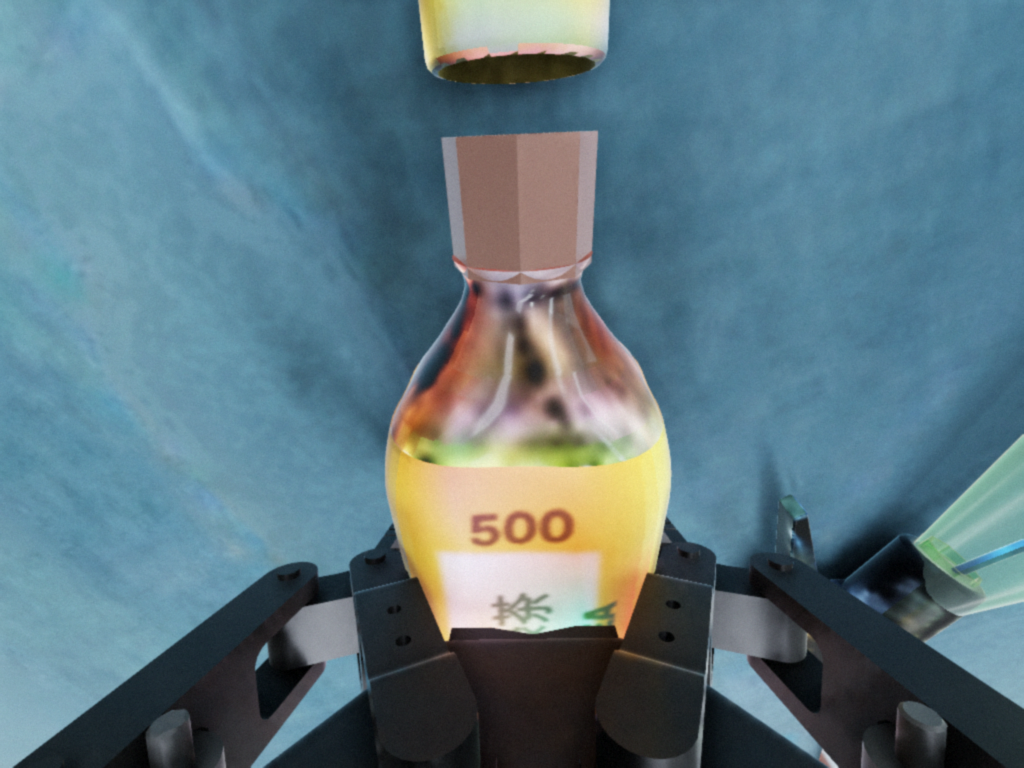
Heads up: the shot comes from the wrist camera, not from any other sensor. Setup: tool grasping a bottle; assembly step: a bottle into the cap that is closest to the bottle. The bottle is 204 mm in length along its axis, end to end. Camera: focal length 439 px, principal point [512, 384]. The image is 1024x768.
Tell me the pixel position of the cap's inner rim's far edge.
[516, 83]
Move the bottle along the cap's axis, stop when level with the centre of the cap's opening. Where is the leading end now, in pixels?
[516, 60]
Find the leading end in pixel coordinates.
[518, 134]
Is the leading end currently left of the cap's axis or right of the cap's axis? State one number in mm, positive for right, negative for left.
0.1
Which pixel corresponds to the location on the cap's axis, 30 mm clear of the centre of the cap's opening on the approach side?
[522, 239]
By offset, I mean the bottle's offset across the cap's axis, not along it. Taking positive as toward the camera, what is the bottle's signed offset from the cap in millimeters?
+9.6 mm
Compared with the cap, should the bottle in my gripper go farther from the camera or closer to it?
It should go farther from the camera.
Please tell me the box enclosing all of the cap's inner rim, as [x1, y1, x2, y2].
[438, 53, 595, 83]
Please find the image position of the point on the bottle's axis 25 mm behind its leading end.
[522, 274]
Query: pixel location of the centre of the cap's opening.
[516, 70]
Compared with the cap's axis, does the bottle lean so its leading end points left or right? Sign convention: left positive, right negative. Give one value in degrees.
-1
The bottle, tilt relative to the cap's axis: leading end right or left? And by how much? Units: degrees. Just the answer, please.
1° right
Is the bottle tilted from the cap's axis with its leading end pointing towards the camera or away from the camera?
Towards
